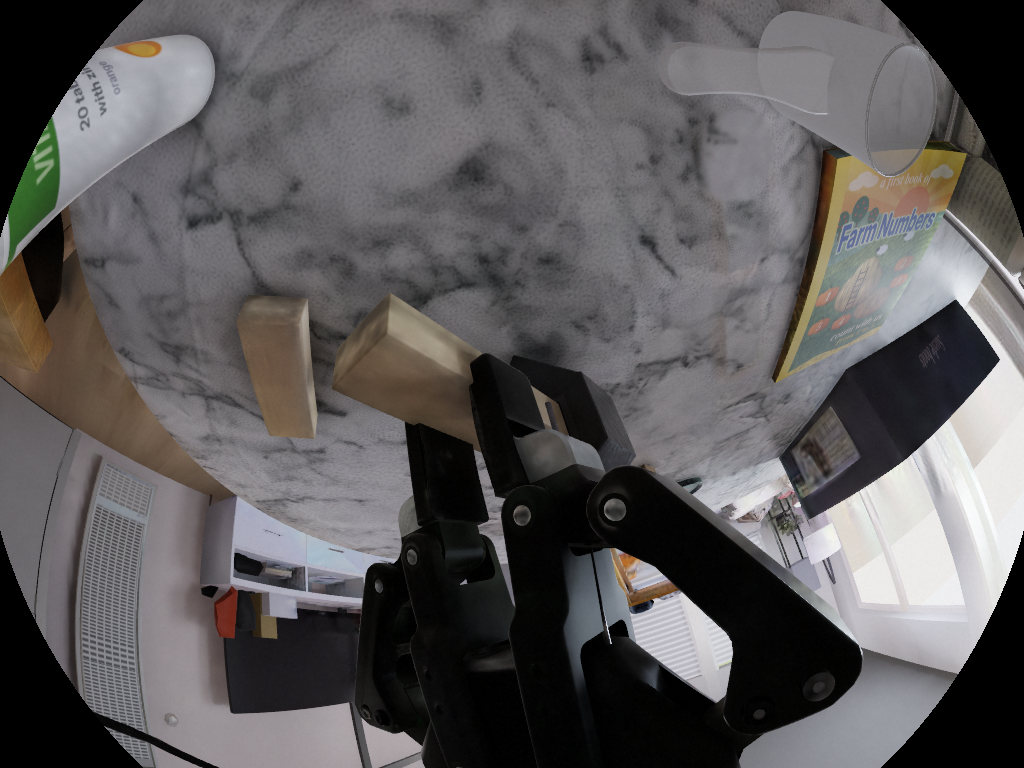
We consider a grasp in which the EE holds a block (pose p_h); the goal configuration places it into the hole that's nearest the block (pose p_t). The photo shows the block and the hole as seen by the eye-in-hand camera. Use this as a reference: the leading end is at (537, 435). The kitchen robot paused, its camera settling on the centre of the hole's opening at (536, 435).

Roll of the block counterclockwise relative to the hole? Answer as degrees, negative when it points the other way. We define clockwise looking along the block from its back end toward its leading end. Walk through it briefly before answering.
Across its leading end, its midline runs from (512, 449) to (564, 419)
Matched to the hole, that would run from (512, 449) to (564, 419)
So it's rolled about 0°
Answer: 0
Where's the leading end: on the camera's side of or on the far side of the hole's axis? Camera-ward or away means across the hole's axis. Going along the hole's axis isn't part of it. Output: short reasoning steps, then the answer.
Leading end at (537, 435), hole at (536, 435)
Gap along the axis ≈ 3.5 mm
Pushed straight in, it lands at (542, 437)
Its miss has a component of 6.3 px towards the camera
Scale that way ≈ 2.07 px/mm
Offset = 6.3 / 2.07 = 3.0 mm
Answer: camera's side
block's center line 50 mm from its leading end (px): (434, 381)
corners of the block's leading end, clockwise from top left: (508, 433), (558, 403), (569, 436), (516, 466)
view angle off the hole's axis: 39 deg
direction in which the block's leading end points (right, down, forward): [0.62, 0.39, 0.68]
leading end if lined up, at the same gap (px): (531, 432)
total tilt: 1 deg
